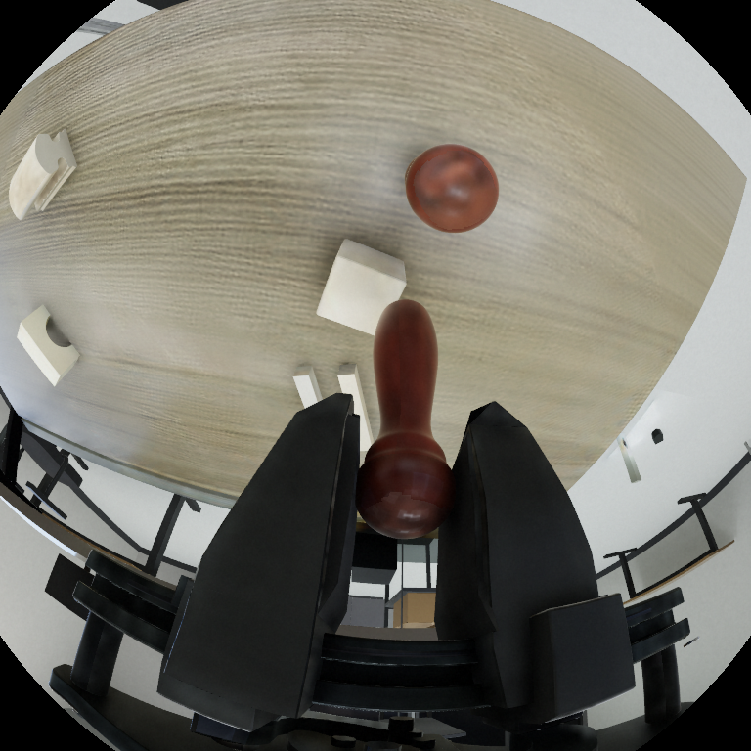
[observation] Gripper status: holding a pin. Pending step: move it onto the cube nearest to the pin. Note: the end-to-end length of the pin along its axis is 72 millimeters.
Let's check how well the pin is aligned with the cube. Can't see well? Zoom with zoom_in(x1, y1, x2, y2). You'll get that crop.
zoom_in(220, 150, 560, 490)
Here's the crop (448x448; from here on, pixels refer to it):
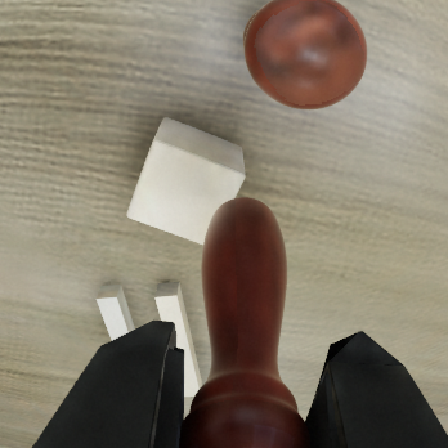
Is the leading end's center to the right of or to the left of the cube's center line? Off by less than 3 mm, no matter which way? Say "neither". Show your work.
Leading end at (243, 226), cube at (183, 197)
Gap along the axis ≈ 24.1 mm
Pushed straight on, it lands at (241, 188)
Its miss has a component of 57.0 px to the right
Scale that way ≈ 3.28 px/mm
Offset = 57.0 / 3.28 = 17.4 mm
=> Right
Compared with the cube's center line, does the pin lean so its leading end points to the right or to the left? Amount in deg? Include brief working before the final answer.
Leading end at (243, 226)
50 mm back along its center line: (244, 374)
If it were straight, that would be at (252, 380)
The difference has a component of 9.2 px to the left
At about 6.29 px/mm, that's 9.2 / 6.29 = 1.5 mm
Its back end leans asin(1.5 / 50) = 2° that way, so its leading end points to the right
=> Right, 2°
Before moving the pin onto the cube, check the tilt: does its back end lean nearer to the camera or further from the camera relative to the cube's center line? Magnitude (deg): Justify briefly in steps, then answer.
Leading end at (243, 226)
50 mm back along its center line: (244, 374)
If it were straight, that would be at (252, 380)
The difference has a component of 5.1 px nearer to the camera
At about 4.16 px/mm, that's 5.1 / 4.16 = 1.2 mm
Its back end leans asin(1.2 / 50) = 1° that way, so its leading end points further from the camera
=> Nearer, 1°
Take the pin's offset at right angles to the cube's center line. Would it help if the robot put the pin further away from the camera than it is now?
Yes
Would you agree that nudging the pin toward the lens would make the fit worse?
Yes
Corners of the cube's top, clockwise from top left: (153, 139), (246, 176), (209, 249), (124, 218)
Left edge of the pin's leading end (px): (210, 223)
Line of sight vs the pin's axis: 27°
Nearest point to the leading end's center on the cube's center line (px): (174, 236)
